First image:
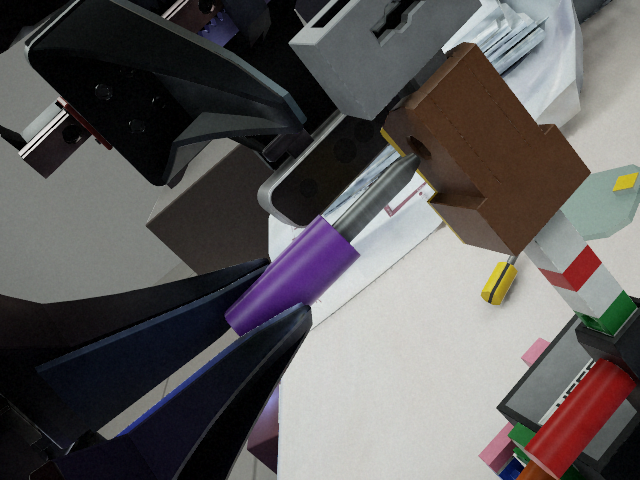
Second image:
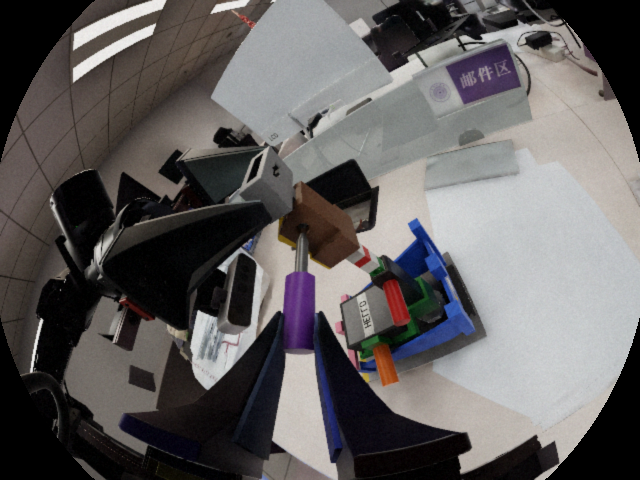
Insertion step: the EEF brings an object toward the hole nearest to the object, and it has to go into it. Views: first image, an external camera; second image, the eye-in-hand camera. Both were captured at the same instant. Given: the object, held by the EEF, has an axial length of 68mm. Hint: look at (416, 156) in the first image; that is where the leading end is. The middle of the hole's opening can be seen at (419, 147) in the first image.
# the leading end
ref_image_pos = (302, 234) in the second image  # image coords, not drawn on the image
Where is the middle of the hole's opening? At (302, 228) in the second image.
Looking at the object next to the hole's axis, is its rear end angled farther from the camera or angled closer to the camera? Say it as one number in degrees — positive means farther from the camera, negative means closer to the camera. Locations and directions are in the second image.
+7
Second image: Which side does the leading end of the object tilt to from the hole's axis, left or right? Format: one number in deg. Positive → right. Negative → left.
+5
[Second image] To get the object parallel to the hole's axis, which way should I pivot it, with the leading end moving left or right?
left
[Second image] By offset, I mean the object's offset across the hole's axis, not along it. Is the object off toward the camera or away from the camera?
away from the camera
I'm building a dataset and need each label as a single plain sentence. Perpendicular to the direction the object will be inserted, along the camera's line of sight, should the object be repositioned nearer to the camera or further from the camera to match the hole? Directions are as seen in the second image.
It should be repositioned nearer to the camera.
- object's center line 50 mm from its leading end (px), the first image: (289, 286)
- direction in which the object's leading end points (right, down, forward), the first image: [0.70, -0.71, -0.01]
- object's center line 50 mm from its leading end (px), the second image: (299, 315)
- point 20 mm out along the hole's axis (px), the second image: (304, 253)
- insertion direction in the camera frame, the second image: [-0.10, -0.69, 0.72]
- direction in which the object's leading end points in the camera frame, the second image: [-0.01, -0.78, 0.63]
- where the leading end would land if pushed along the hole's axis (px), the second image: (302, 233)
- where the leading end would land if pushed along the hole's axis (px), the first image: (419, 153)
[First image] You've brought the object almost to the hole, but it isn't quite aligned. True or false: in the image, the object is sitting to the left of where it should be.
False
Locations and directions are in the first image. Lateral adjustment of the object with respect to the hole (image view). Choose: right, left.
Left
